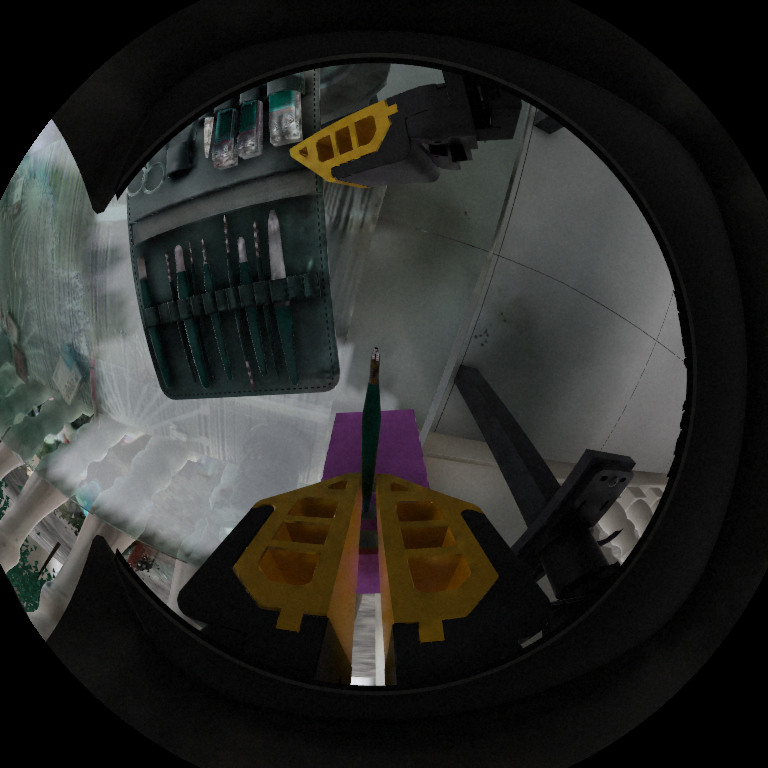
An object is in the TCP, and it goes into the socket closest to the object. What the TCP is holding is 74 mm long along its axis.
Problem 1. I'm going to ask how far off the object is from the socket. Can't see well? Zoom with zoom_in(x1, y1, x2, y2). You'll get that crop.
zoom_in(300, 440, 410, 550)
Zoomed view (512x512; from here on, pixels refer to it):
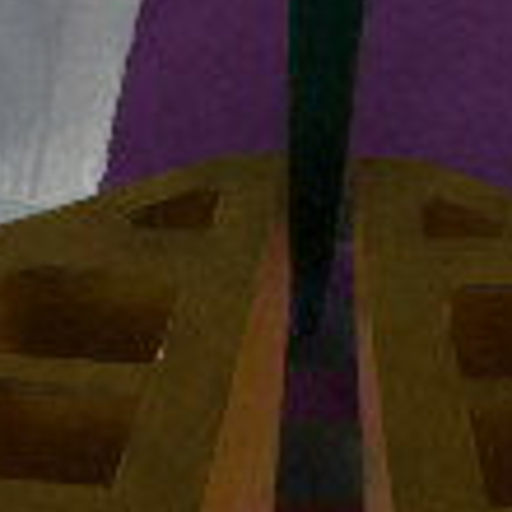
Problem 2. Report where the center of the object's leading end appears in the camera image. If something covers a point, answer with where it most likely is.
[306, 332]
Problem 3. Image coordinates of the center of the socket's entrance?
[311, 331]
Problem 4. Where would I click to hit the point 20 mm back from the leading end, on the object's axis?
[314, 213]
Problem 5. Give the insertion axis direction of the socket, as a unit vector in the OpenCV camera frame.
[0.05, 0.90, 0.43]
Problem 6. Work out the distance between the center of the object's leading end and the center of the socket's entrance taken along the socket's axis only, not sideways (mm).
2 mm
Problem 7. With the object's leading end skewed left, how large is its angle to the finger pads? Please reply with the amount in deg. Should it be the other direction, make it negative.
3
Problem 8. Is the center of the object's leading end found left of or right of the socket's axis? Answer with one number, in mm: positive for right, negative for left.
0
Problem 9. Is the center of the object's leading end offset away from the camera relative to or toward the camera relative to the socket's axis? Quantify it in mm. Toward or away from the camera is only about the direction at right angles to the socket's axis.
toward, 2 mm
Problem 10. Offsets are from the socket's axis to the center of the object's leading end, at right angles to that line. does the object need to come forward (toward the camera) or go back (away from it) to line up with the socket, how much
back, 2 mm
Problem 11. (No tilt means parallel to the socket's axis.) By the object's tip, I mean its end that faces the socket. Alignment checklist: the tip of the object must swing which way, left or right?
right
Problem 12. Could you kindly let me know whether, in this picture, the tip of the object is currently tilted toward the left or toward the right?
The tip is tilted toward the left.
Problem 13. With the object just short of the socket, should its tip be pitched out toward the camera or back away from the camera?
Out toward the camera
